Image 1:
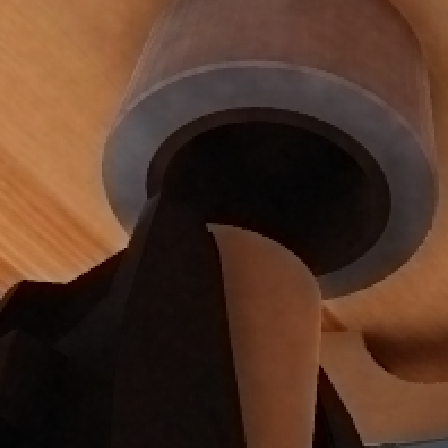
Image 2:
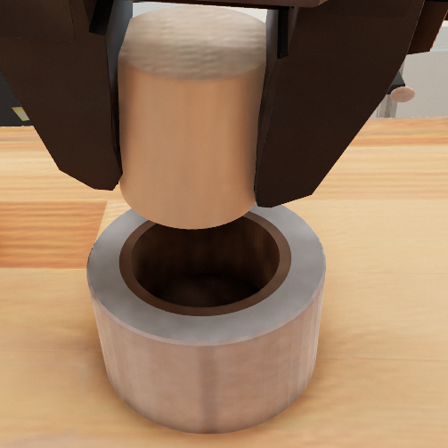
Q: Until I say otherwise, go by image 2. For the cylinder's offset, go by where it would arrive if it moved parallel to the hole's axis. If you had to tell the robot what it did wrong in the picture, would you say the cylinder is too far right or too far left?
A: I'd say it's too far left.
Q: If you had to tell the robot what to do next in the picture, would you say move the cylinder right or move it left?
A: I'd say move it right.
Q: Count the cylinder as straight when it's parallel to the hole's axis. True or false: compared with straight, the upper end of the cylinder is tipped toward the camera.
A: True
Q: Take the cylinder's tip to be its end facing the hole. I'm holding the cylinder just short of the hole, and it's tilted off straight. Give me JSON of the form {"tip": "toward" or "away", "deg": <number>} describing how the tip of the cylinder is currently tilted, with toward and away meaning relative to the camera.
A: {"tip": "away", "deg": 4}
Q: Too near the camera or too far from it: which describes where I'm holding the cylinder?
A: Too far from it.
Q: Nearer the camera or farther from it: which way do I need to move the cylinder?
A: Nearer the camera.
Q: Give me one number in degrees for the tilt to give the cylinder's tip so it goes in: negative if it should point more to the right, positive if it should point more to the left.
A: -4°
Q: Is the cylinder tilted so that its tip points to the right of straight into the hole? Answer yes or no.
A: no
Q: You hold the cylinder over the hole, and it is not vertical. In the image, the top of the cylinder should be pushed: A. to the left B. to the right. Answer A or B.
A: A
